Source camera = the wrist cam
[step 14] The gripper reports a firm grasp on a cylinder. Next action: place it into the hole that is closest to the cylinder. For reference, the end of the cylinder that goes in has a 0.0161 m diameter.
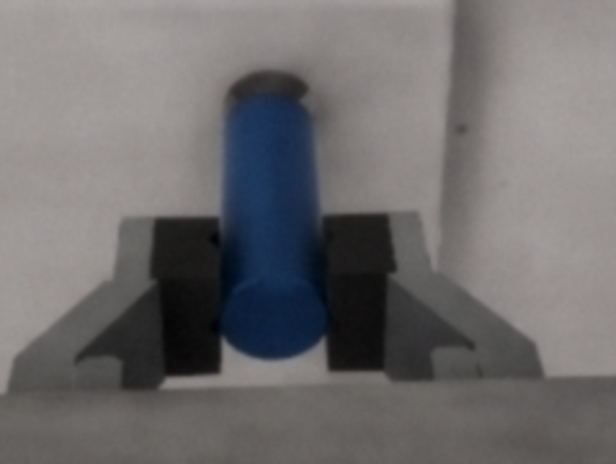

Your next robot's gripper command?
It's lined up and straight, so push it straight in.

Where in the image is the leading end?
[268, 129]

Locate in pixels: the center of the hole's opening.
[269, 111]

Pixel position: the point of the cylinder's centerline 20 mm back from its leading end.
[271, 198]

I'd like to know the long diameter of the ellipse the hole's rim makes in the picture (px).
94 px

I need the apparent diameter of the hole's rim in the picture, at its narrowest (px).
80 px

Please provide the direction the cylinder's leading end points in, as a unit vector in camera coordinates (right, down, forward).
[-0.05, -0.50, 0.86]

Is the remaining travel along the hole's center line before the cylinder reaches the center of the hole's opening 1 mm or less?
No

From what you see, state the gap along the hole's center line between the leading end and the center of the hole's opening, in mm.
6.3 mm

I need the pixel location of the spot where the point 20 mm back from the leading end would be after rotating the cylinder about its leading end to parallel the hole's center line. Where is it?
[270, 196]

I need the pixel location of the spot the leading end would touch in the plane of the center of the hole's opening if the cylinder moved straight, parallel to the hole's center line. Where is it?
[268, 110]

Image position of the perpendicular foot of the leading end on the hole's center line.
[270, 130]

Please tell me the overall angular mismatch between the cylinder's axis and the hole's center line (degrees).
1°
